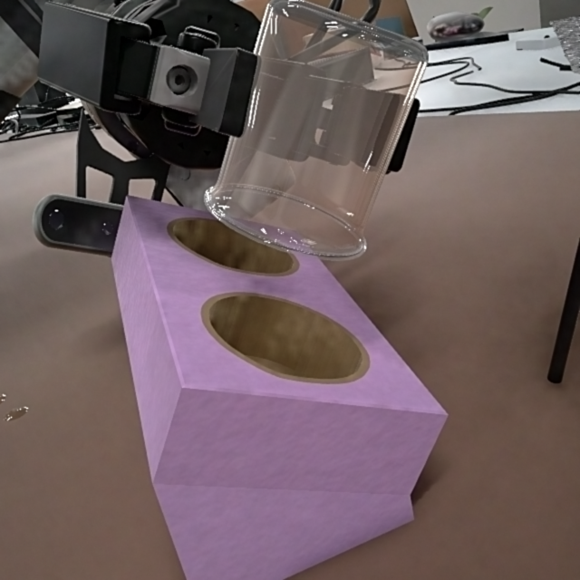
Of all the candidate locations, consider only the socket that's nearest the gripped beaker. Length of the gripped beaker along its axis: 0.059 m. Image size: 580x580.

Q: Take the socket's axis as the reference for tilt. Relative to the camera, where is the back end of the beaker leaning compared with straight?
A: Toward the camera
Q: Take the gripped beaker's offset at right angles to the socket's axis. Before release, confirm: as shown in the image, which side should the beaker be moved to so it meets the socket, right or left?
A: Right
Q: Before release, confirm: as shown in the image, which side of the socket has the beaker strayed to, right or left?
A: Left
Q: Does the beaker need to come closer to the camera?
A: No.
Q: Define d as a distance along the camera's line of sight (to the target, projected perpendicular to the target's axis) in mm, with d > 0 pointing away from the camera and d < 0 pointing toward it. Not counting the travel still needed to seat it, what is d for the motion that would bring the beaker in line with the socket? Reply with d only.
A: 1
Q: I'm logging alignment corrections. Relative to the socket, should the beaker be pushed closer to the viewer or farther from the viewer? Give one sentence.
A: It should be pushed farther from the viewer.
